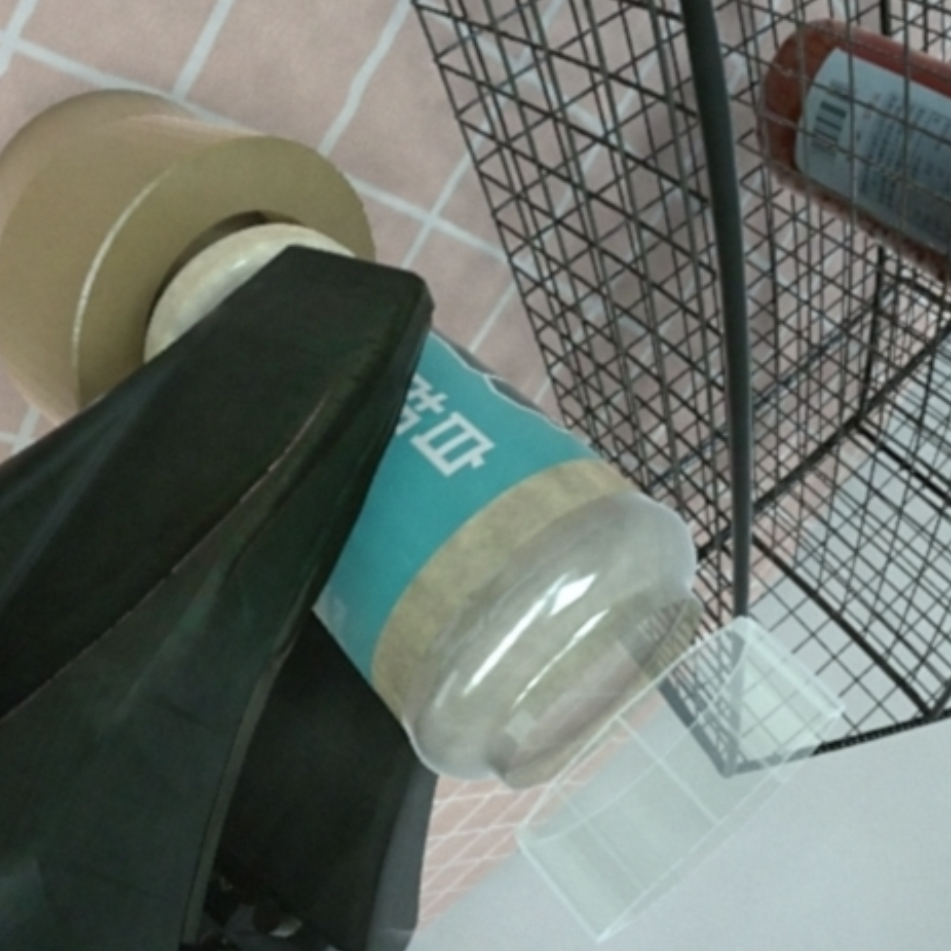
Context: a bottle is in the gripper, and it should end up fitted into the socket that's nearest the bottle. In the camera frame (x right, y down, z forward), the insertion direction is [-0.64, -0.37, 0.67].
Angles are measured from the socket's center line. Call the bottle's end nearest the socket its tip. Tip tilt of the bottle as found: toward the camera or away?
As found, the tip is tilted 5° away from the camera.

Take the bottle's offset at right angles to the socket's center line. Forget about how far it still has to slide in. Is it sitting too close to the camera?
Yes

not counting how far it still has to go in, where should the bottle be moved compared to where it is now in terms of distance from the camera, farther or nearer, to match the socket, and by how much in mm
farther, 9.2 mm

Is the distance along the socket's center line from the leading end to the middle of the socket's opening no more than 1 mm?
no

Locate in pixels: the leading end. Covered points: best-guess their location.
(251, 330)

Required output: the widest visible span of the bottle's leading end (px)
234

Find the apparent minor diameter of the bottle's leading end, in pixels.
178

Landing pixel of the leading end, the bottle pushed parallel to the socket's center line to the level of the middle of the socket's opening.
(210, 311)

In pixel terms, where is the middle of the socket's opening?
(245, 329)

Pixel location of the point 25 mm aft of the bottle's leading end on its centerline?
(334, 415)

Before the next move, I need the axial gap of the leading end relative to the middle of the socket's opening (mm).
10.9
